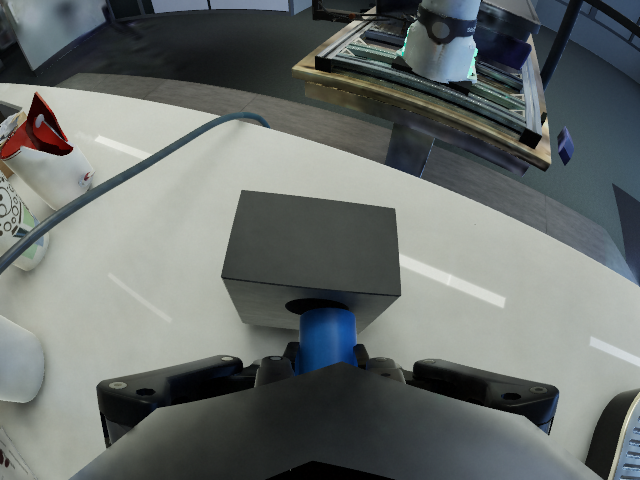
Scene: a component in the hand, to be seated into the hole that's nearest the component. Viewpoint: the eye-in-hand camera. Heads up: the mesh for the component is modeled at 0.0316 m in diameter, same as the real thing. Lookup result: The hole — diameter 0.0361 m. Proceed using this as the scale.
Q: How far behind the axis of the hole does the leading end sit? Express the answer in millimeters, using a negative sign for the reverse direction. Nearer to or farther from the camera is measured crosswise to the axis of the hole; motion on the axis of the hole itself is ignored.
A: 1.5
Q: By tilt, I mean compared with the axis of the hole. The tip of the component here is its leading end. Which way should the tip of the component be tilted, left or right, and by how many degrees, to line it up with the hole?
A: Right, 3 degrees
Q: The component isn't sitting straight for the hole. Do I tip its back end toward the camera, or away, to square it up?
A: Away
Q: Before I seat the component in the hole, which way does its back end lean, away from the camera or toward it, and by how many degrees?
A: Toward the camera, by 6 degrees.
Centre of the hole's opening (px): (316, 308)
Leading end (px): (327, 317)
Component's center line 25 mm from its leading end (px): (327, 360)
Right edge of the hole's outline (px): (349, 310)
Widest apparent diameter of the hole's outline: 64 px
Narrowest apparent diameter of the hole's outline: 19 px
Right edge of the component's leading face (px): (355, 317)
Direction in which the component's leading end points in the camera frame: [0.00, -0.81, 0.59]
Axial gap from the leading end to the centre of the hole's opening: 4.5 mm
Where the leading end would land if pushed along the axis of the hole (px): (327, 310)
